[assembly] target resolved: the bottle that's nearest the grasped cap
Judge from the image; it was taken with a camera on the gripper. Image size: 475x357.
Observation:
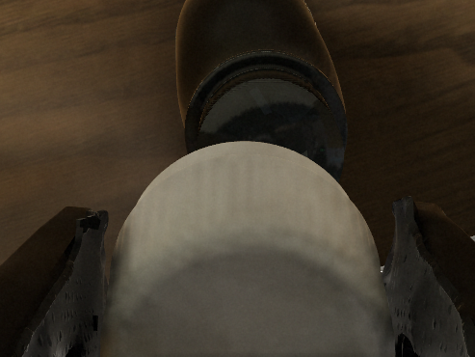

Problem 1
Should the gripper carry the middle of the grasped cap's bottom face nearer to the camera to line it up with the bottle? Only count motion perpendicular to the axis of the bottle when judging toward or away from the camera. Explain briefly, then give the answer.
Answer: Leading end at [244, 250], bottle at [269, 156]
Gap along the axis ≈ 33.4 mm
Pushed straight on, it lands at [241, 168]
Its miss has a component of 9.8 px further from the camera
Scale that way ≈ 6.06 px/mm
Offset = 9.8 / 6.06 = 1.6 mm
Final answer: yes

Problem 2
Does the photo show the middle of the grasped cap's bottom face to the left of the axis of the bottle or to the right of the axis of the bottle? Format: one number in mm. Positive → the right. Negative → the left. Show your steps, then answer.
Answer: Leading end at [244, 250], bottle at [269, 156]
Gap along the axis ≈ 33.4 mm
Pushed straight on, it lands at [241, 168]
Its miss has a component of 29.2 px to the left
Scale that way ≈ 6.18 px/mm
Offset = 29.2 / 6.18 = 4.7 mm
Final answer: -4.7

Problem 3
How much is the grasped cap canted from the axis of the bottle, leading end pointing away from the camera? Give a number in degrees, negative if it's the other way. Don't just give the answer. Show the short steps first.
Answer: If it were straight, the grasped cap would be seen about 22° from end-on
It's seen about 30° from end-on
Its tail end leans 30 - 22 = 8° further from the camera, so its leading end points nearer to the camera
Final answer: -8

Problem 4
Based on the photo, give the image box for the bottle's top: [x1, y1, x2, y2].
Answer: [194, 83, 344, 228]

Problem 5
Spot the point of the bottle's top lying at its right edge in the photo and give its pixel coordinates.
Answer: [344, 149]

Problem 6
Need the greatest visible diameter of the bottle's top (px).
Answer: 150

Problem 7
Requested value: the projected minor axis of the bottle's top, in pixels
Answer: 144

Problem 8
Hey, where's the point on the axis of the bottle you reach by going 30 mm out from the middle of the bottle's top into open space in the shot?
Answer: [280, 224]

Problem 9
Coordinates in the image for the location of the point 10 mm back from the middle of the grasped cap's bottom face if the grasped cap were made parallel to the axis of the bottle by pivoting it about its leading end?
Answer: [245, 286]
